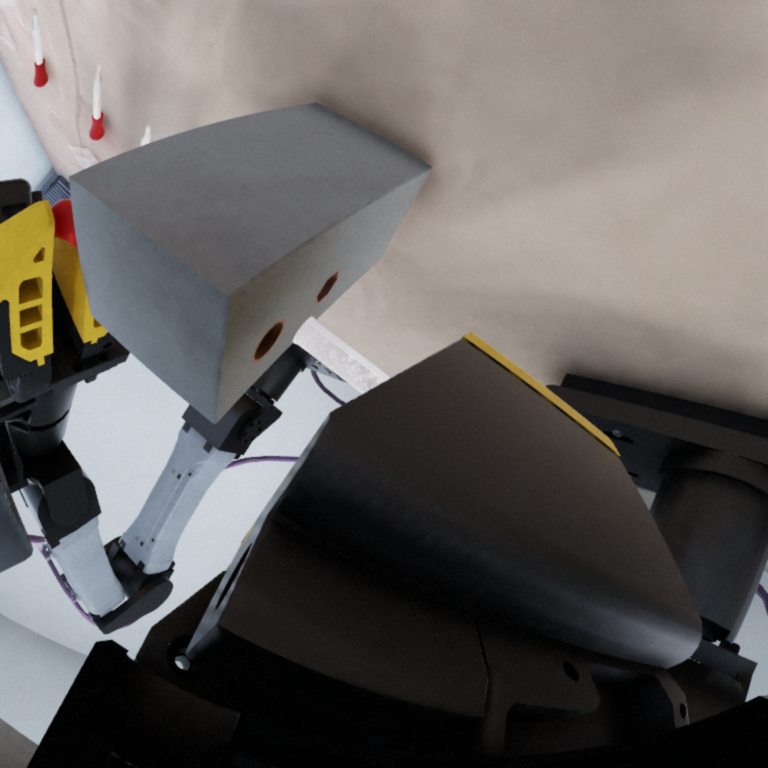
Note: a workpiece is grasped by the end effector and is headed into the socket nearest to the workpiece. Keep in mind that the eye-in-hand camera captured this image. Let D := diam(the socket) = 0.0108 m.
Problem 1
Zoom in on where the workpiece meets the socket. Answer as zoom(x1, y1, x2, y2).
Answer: zoom(210, 230, 390, 410)
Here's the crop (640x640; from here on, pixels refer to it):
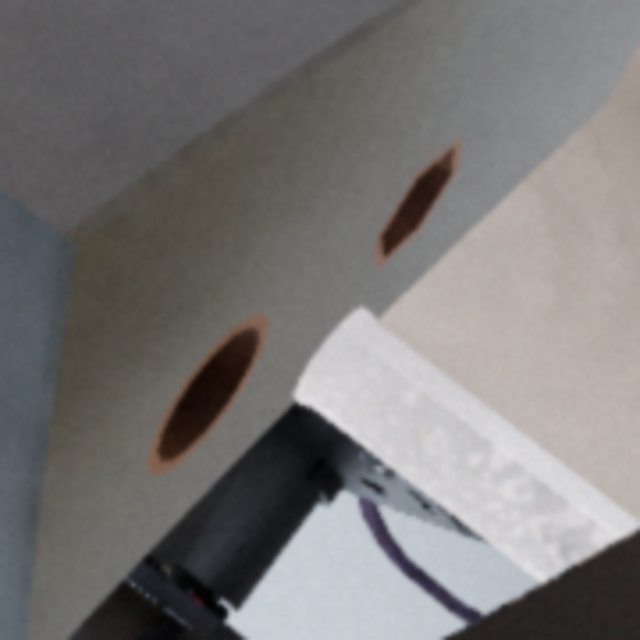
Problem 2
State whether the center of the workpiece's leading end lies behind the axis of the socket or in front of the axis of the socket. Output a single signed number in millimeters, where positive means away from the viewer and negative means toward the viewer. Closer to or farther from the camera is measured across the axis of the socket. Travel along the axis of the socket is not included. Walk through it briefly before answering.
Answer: Leading end at (329,353), socket at (209,395)
Gap along the axis ≈ 6.1 mm
Pushed straight in, it lands at (255,300)
Its miss has a component of 17.4 px toward the viewer
Scale that way ≈ 4.03 px/mm
Offset = 17.4 / 4.03 = 4.3 mm
=> -4.3
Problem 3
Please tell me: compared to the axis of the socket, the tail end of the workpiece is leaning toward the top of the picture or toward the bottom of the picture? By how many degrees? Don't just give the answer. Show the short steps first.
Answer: Leading end at (329,353)
20 mm back along its center line: (579,543)
If it were straight, that would be at (585,535)
The difference has a component of 9.5 px toward the bottom of the picture
At about 15.85 px/mm, that's 9.5 / 15.85 = 0.6 mm
Its tail end leans asin(0.6 / 20) = 2° that way, so its leading end points toward the top of the picture
=> 2° down
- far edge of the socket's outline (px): (227,404)
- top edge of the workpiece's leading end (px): (365,307)
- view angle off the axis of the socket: 75°
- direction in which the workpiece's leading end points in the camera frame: [-0.79, -0.61, -0.07]
